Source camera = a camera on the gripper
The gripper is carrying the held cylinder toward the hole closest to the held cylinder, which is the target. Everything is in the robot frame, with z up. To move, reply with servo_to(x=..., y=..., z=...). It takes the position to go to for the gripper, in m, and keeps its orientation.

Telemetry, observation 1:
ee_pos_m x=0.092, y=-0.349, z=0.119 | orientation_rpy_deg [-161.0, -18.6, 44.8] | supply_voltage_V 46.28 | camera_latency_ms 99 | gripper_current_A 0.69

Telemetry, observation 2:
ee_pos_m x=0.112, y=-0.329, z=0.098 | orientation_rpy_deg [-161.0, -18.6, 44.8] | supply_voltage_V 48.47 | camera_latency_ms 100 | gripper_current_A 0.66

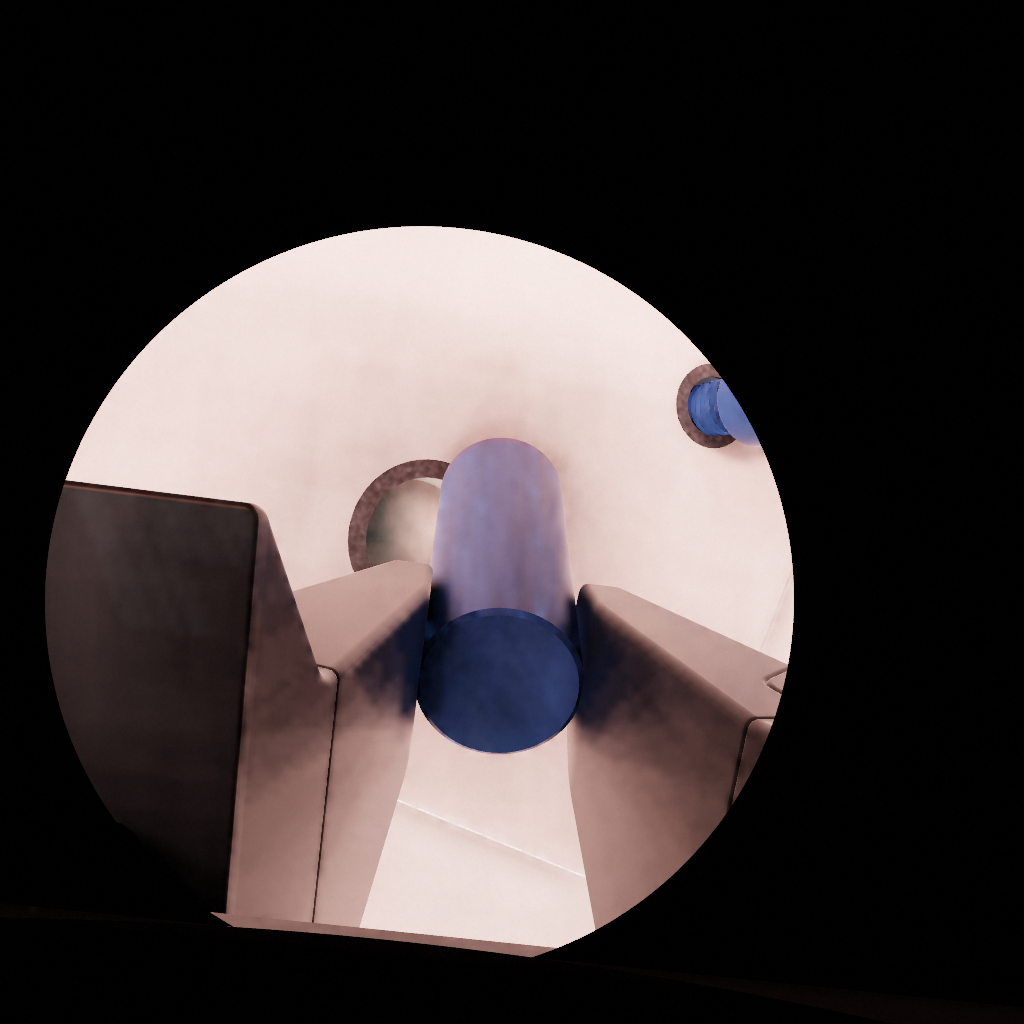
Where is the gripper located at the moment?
x=0.112, y=-0.329, z=0.098
